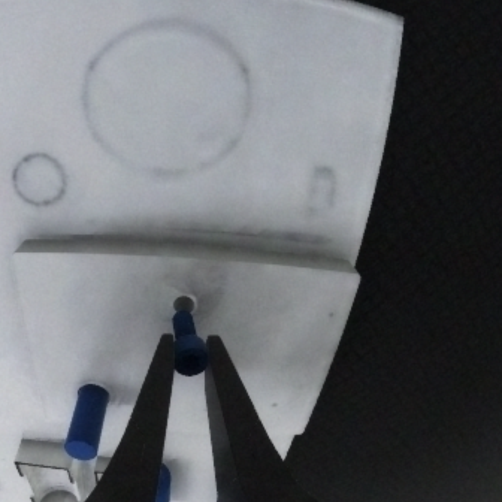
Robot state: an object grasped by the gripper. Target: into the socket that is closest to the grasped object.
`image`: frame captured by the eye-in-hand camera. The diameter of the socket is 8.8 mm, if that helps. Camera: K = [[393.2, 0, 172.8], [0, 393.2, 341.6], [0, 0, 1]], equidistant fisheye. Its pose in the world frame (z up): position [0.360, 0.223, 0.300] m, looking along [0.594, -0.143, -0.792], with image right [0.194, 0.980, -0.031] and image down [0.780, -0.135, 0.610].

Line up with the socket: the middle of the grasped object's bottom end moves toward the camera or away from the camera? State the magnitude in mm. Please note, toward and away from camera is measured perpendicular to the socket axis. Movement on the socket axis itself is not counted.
Away, 2.1 mm

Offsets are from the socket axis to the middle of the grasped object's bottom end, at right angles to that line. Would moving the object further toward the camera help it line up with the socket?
No

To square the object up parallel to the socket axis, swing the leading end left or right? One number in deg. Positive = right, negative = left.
7

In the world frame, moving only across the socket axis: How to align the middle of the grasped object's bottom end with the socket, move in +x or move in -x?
+x

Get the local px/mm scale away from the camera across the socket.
2.0

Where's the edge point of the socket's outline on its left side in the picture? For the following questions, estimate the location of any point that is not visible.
(173, 305)

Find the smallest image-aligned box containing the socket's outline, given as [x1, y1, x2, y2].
[173, 296, 194, 314]

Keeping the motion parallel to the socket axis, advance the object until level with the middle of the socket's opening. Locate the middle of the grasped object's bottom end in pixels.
(182, 301)

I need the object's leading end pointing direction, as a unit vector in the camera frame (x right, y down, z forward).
[-0.09, -0.59, 0.80]

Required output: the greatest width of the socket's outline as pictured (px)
21 px

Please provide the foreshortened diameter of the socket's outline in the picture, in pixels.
17 px

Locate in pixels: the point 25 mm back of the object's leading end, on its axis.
(190, 357)

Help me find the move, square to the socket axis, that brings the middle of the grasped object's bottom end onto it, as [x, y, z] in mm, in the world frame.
[2.2, 0.2, 0.0]

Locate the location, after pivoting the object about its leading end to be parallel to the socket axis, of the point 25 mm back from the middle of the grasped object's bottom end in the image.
(181, 359)

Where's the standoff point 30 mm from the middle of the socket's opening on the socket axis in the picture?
(183, 349)

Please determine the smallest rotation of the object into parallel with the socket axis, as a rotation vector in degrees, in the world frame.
[7, 0, 0]

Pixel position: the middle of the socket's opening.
(184, 305)
